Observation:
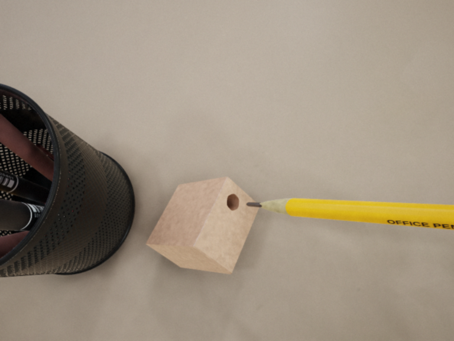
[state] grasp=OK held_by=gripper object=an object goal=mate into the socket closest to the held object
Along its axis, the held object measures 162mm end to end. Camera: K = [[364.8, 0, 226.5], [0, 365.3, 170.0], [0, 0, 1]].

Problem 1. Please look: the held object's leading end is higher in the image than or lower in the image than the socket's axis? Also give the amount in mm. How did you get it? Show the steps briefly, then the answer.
Leading end at (246, 204), socket at (233, 202)
Gap along the axis ≈ 8.5 mm
Pushed straight in, it lands at (234, 205)
Its miss has a component of 3.1 px toward the bottom of the picture
Scale that way ≈ 2.08 px/mm
Offset = 3.1 / 2.08 = 1.5 mm
Final answer: lower, 1.5 mm
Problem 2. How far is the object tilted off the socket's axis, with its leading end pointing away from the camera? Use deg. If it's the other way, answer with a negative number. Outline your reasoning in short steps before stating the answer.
If it were straight, the object would be seen about 44° from end-on
It's seen about 46° from end-on
Its rear end leans 46 - 44 = 2° further from the camera, so its leading end points nearer to the camera
Final answer: -2
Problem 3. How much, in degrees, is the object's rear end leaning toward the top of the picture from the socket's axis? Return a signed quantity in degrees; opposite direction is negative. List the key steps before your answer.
Leading end at (246, 204)
50 mm back along its center line: (344, 210)
If it were straight, that would be at (341, 196)
The difference has a component of 13.8 px toward the bottom of the picture
At about 2.76 px/mm, that's 13.8 / 2.76 = 5.0 mm
Its rear end leans asin(5.0 / 50) = 6° that way, so its leading end points toward the top of the picture
Final answer: -6
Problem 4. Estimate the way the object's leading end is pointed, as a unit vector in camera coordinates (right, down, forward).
[-0.68, 0.02, 0.73]
